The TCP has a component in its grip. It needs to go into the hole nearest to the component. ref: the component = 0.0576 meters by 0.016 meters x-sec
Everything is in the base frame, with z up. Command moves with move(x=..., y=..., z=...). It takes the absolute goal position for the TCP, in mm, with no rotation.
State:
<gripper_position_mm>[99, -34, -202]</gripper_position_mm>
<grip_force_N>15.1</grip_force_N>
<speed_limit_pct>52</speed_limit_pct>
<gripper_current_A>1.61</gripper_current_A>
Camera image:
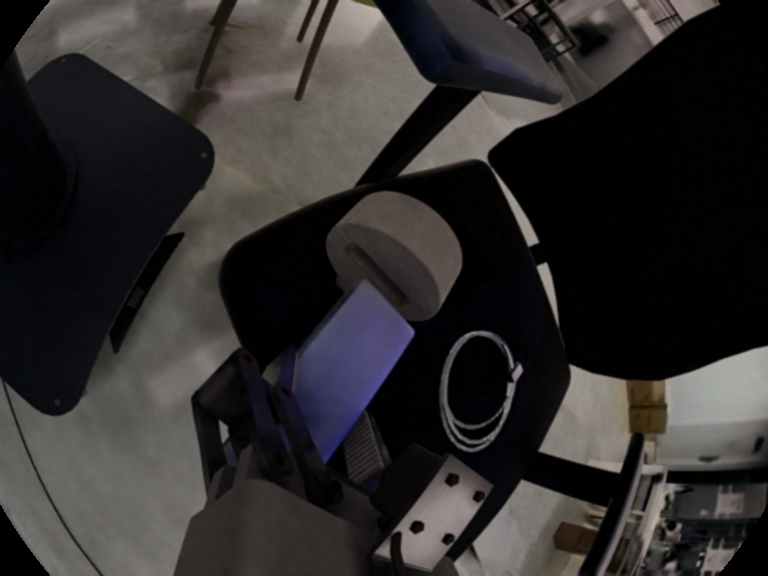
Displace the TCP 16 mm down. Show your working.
Now at [99, -34, -202]
Move by [0, 0, -16]
x: 99 + 0 = 99
y: -34 + 0 = -34
z: -202 - 16 = -218
=> move(x=99, y=-34, z=-218)
